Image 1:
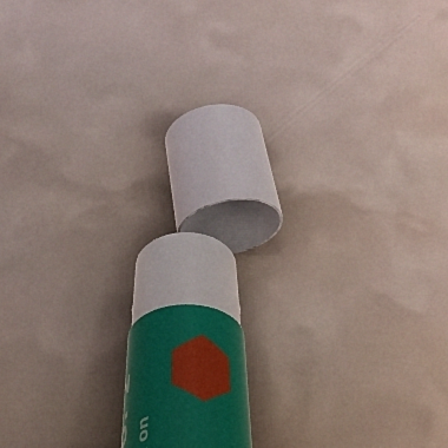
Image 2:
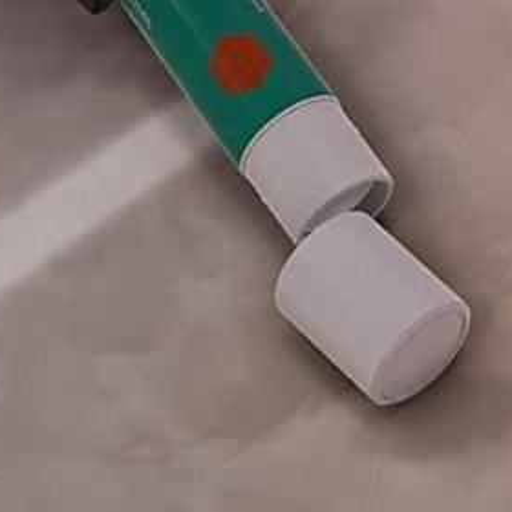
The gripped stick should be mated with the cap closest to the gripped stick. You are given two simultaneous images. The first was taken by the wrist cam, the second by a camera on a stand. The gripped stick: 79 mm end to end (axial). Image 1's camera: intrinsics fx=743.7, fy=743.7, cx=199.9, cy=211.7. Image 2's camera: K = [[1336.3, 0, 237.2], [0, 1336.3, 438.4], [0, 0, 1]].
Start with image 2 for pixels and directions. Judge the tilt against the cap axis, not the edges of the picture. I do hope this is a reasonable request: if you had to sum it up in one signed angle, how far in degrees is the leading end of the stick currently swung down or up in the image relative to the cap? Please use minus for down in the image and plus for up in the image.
-11°
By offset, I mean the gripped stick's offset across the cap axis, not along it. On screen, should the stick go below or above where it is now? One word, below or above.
below
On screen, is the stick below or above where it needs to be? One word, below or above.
above
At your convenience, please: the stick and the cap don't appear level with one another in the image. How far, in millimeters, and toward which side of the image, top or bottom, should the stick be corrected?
Toward the bottom, 7.6 mm
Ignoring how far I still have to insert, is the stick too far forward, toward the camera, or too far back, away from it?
It's too far back.
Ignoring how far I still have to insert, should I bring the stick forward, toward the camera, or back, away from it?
I should bring it forward.
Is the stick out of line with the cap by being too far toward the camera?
No
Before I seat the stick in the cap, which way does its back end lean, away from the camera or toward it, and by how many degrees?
Toward the camera, by 8 degrees.
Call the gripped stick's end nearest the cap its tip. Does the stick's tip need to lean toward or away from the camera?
It needs to lean toward the camera.
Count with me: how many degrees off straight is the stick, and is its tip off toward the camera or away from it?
8 degrees, away from the camera.
